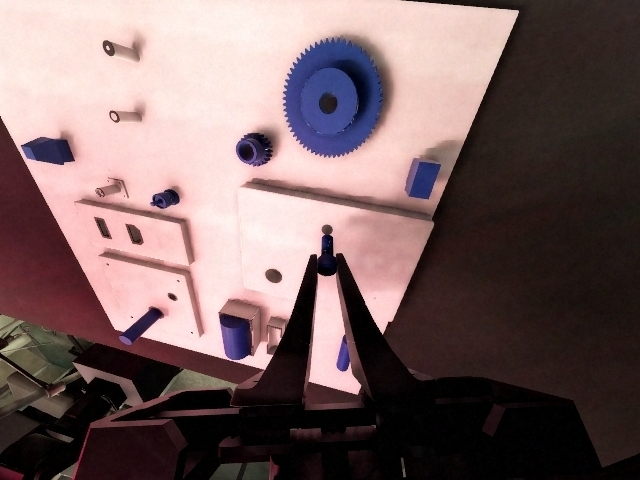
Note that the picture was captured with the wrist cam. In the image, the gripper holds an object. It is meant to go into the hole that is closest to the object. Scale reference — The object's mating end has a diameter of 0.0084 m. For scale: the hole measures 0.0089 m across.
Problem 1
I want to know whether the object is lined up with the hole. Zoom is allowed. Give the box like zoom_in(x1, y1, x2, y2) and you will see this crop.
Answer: zoom_in(280, 190, 380, 290)
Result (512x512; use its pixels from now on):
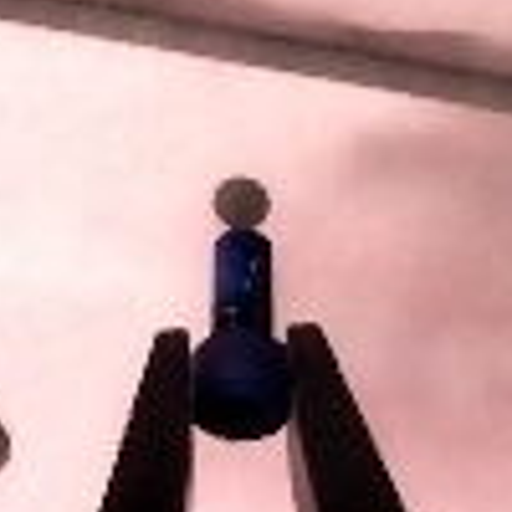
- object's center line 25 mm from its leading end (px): [241, 388]
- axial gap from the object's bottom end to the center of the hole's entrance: 18 mm
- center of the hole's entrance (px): [241, 203]
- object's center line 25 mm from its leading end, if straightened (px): [211, 343]

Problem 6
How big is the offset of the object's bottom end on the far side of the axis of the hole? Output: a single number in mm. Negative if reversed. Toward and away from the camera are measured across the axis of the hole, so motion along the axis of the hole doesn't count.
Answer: -3

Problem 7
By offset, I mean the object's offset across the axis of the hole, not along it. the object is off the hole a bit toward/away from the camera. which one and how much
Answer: toward, 3 mm
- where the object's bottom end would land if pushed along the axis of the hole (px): [260, 193]

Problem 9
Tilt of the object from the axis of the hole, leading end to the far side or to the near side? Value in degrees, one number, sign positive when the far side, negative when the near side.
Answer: -13.6
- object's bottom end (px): [242, 247]
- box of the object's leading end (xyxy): [212, 225, 272, 267]

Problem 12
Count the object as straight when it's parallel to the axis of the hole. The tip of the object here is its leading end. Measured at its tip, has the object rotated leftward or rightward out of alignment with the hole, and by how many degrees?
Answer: Leftward, 12.3°

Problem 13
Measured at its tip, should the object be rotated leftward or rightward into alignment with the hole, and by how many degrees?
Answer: Rightward, 12.3°
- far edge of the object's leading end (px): [233, 267]
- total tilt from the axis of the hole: 18.3°
